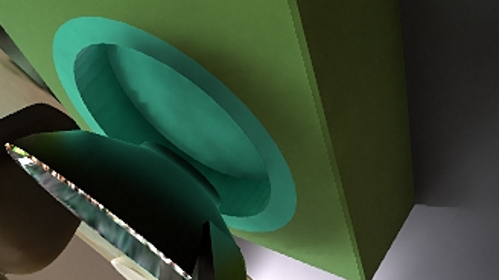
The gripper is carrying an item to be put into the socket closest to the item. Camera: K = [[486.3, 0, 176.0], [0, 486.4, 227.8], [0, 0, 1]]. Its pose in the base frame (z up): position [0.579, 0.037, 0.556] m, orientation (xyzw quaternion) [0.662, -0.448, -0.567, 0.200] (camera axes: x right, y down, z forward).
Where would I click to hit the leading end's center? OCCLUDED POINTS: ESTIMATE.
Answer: x=182, y=174
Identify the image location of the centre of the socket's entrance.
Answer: x=168, y=141
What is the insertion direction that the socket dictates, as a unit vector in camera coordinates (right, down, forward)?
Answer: [0.57, -0.77, 0.28]
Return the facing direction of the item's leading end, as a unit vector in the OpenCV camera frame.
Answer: [0.61, -0.78, 0.16]
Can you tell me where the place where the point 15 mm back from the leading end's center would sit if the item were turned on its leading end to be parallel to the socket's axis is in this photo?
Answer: x=152, y=212
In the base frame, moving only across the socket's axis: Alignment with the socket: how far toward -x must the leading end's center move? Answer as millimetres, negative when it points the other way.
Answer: 0
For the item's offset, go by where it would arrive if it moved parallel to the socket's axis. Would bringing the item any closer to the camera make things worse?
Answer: Yes
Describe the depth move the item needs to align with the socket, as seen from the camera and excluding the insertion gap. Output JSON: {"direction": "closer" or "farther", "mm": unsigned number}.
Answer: {"direction": "farther", "mm": 4}
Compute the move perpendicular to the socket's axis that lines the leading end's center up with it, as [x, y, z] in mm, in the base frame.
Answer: [-0.4, 10.2, 0.0]
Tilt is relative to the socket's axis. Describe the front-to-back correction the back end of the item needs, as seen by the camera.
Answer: Leaning toward the camera
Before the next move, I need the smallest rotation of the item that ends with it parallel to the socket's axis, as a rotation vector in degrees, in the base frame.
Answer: [3, 6, 0]
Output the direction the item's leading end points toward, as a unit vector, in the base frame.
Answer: [0.11, -0.06, -0.99]
